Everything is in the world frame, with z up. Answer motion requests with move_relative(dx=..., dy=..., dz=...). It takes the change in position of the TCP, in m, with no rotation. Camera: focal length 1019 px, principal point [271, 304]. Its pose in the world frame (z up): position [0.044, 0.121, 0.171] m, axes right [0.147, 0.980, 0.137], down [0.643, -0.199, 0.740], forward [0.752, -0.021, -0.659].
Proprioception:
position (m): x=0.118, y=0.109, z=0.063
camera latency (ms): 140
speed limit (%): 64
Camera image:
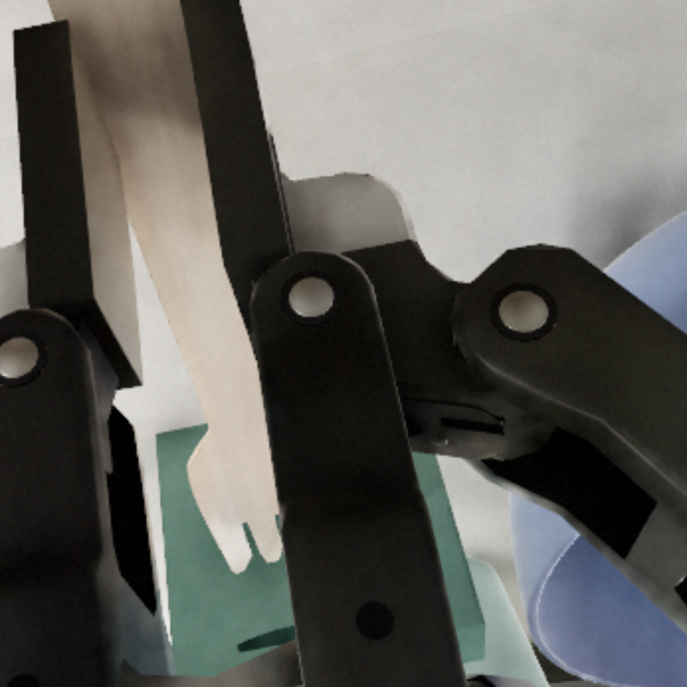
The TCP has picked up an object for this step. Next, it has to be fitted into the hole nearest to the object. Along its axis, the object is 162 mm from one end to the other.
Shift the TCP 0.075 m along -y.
move_relative(dx=0.000, dy=-0.075, dz=0.000)
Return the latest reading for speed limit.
64%
